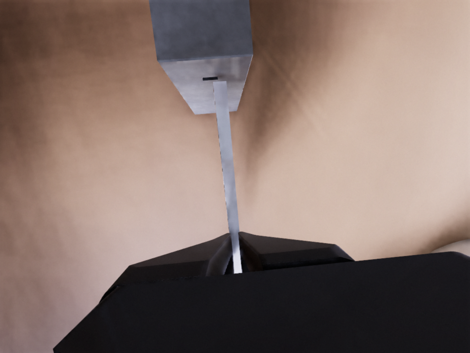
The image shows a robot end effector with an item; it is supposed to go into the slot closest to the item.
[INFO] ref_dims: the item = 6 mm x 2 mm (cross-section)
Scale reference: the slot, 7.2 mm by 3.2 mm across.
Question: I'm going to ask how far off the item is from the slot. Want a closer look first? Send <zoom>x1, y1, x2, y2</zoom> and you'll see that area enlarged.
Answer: <zoom>170, 40, 280, 150</zoom>
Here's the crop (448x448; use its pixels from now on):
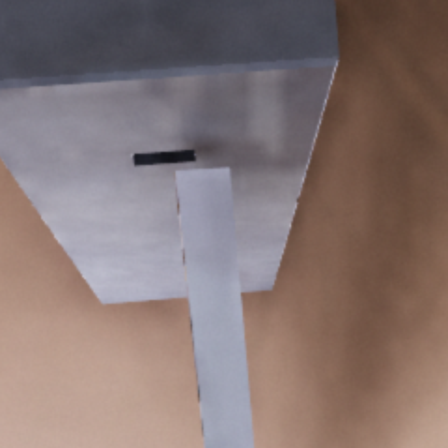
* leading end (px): [201, 170]
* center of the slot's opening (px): [164, 157]
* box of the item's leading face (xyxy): [173, 167, 229, 174]
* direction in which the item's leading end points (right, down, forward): [-0.08, -0.94, -0.32]
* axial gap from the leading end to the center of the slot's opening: 3 mm
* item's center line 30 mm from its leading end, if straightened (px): [229, 445]
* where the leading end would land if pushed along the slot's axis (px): [198, 138]
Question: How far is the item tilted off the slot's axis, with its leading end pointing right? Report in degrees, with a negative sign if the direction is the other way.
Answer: 0
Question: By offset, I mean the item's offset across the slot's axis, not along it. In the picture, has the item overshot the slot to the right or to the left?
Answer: It has overshot to the right.
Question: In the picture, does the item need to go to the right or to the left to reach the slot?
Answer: It needs to go to the left.
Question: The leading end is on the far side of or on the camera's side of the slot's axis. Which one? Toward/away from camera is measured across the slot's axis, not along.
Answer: camera's side
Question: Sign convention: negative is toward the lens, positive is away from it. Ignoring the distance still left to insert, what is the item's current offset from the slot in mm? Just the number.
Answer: -4
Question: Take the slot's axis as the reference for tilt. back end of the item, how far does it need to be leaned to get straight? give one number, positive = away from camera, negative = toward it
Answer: -12°
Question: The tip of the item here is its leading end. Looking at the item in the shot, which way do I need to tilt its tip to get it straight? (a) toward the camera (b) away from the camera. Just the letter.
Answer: b
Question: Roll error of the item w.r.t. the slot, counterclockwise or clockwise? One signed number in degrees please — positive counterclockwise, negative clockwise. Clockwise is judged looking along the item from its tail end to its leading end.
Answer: -6
